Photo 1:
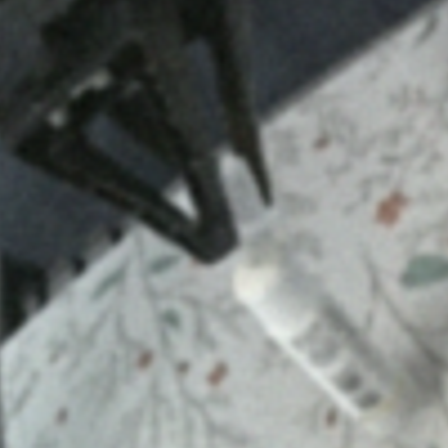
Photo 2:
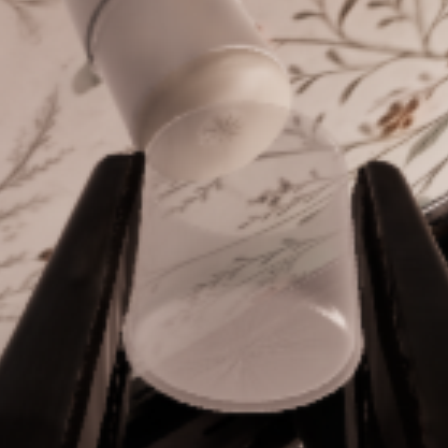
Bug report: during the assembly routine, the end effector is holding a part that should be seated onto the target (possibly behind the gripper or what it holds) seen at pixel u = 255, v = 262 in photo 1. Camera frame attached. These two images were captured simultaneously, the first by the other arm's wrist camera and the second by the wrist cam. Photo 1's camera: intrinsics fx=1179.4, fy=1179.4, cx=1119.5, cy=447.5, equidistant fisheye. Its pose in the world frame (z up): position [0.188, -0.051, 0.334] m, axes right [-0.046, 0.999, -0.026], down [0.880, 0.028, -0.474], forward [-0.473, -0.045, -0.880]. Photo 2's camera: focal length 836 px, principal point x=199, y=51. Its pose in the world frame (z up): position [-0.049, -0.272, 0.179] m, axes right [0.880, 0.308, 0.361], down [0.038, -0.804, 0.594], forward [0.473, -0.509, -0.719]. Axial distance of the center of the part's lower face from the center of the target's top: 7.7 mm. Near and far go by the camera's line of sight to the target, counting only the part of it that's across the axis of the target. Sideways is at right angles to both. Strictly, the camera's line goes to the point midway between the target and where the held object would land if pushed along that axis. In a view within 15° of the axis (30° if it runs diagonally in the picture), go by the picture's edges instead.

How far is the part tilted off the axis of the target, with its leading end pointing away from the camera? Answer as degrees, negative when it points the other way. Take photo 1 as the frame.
-19

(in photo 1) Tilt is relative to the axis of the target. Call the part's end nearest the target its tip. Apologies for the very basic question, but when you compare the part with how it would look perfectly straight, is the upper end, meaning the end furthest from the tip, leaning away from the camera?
Yes

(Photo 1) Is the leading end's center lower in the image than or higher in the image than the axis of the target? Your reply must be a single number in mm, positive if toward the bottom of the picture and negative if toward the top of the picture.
0

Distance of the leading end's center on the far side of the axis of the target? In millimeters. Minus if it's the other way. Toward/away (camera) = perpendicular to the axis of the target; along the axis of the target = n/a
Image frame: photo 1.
0

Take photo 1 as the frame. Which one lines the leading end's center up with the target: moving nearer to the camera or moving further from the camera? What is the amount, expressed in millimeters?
0 mm

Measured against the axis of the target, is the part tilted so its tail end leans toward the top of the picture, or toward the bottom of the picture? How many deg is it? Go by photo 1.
Up, 15°
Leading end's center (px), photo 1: x=242, y=247
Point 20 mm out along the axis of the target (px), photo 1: x=221, y=224
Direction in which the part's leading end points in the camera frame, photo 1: [0.14, 0.77, 0.62]
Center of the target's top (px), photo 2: x=223, y=132
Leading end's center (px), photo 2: x=244, y=174
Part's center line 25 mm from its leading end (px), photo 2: x=241, y=354
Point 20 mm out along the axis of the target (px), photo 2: x=288, y=245
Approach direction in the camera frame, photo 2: [-0.36, -0.59, 0.72]
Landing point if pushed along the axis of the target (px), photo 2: x=221, y=134
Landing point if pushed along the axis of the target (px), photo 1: x=255, y=261
